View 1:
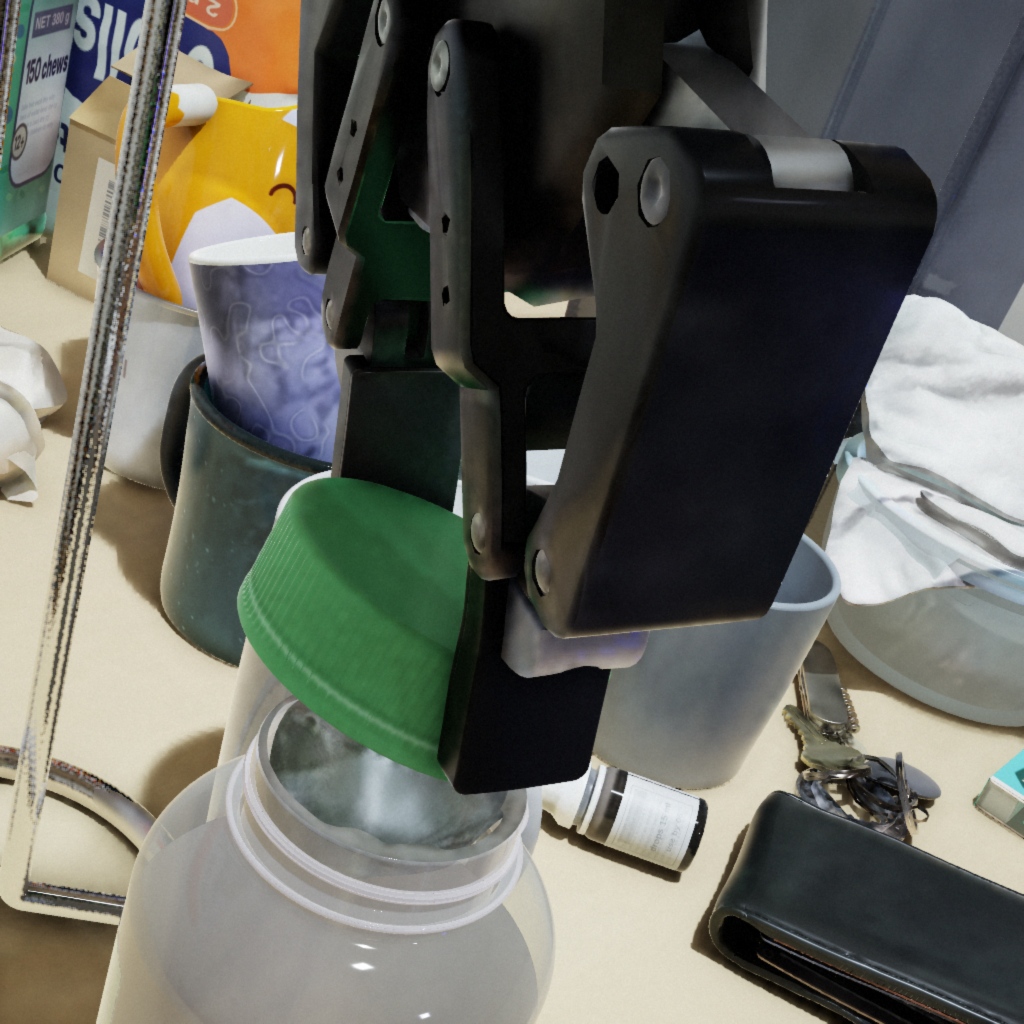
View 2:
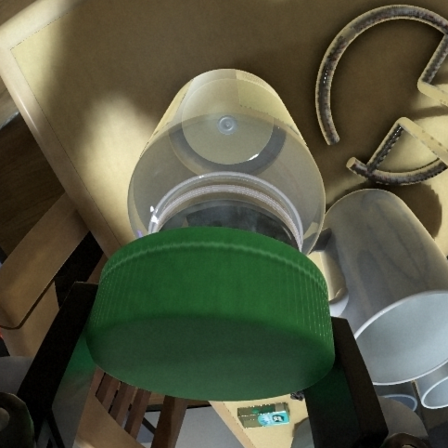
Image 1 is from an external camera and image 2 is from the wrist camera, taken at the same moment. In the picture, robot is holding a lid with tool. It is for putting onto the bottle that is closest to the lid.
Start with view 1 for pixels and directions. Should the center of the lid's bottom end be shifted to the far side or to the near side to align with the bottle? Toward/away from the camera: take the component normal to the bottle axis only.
far side

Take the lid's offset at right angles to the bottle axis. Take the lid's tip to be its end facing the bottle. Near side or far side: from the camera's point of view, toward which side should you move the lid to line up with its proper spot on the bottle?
Far side

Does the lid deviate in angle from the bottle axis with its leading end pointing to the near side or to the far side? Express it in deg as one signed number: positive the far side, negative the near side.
-8

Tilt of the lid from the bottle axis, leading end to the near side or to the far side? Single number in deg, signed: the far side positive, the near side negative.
-8

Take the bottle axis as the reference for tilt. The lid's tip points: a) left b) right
a

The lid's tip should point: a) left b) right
b

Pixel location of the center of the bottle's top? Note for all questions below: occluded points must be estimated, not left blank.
(395, 764)

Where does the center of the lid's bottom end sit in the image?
(401, 670)

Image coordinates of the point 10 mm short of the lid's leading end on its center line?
(430, 621)

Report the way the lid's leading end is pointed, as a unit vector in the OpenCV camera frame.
[-0.49, 0.82, 0.29]

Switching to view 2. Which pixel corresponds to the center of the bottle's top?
(225, 265)

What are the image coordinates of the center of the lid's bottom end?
(213, 302)

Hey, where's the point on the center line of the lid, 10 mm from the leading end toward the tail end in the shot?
(210, 337)

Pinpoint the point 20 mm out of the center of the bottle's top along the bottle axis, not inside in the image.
(223, 312)

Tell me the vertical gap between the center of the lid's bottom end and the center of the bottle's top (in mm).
23.3 mm

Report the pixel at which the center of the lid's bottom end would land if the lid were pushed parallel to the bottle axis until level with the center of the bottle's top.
(216, 248)

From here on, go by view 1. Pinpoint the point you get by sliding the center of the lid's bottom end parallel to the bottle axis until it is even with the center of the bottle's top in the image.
(366, 780)

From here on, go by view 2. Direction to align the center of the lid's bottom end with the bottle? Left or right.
right

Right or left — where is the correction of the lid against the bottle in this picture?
Right
